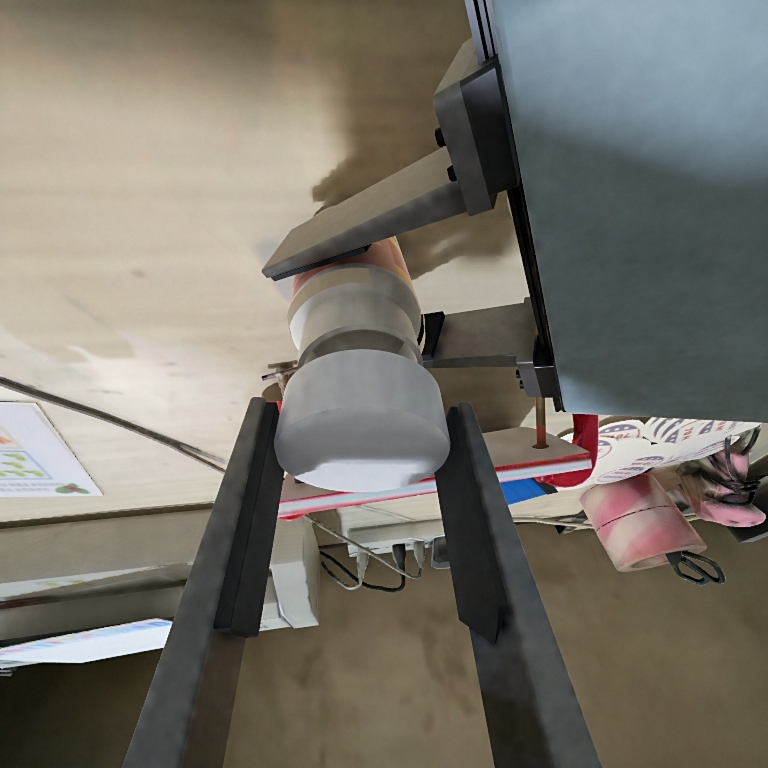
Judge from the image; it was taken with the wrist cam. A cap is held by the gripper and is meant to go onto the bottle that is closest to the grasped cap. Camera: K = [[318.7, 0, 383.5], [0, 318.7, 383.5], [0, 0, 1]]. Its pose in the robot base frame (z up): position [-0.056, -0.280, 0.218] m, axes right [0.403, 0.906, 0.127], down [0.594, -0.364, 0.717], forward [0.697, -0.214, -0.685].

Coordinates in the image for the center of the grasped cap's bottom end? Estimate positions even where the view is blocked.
(363, 406)
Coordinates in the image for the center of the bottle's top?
(361, 376)
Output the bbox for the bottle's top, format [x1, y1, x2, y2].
[296, 324, 423, 415]
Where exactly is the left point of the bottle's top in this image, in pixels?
(297, 383)
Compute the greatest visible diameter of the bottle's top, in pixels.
127 px
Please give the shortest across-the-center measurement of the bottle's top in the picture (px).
91 px
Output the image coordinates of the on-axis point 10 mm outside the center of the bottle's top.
(364, 396)
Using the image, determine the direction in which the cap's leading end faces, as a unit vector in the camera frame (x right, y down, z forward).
[-0.04, -0.75, 0.66]
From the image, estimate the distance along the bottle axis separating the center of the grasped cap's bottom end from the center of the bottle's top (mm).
14 mm
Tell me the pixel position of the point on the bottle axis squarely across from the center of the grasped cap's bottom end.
(364, 405)
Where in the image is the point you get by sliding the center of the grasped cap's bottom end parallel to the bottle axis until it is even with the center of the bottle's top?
(360, 377)
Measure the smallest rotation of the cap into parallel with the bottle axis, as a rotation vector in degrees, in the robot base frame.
[-6, 0, 0]
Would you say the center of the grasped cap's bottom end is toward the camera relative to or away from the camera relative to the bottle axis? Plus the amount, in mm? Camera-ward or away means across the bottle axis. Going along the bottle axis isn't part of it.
0 mm
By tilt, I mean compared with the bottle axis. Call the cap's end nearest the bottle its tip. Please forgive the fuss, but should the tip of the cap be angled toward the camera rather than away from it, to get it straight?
No
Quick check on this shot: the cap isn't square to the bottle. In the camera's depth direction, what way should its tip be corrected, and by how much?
Away from the camera, 3°
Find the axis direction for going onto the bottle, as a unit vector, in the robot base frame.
[0.00, 0.00, -1.00]
